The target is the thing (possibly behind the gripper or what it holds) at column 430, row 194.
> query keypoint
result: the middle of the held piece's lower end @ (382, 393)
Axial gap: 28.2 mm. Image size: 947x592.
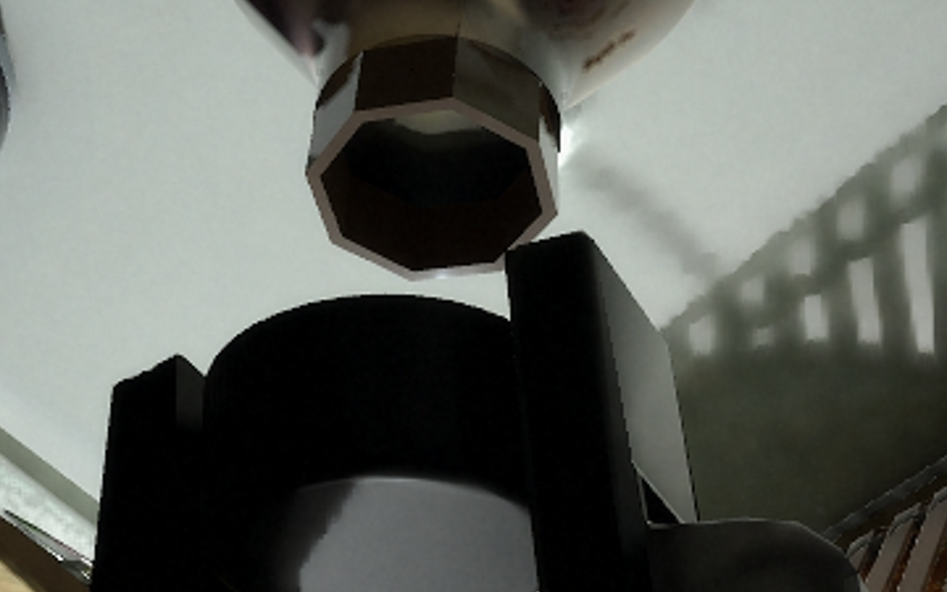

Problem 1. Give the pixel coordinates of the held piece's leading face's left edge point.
(203, 389)

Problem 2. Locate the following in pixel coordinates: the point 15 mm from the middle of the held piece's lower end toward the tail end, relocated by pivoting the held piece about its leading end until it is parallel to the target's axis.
(366, 538)

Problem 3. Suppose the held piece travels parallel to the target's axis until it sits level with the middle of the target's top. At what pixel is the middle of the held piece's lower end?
(407, 175)

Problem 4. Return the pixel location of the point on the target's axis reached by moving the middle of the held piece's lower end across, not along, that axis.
(410, 413)

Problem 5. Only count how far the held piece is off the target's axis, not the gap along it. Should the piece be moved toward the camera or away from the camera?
away from the camera

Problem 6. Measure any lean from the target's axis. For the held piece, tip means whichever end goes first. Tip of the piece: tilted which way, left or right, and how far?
7° to the left

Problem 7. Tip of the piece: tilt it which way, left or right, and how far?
7° to the right

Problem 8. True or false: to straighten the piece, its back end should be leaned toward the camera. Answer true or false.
true

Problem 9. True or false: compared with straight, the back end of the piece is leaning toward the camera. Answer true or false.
false
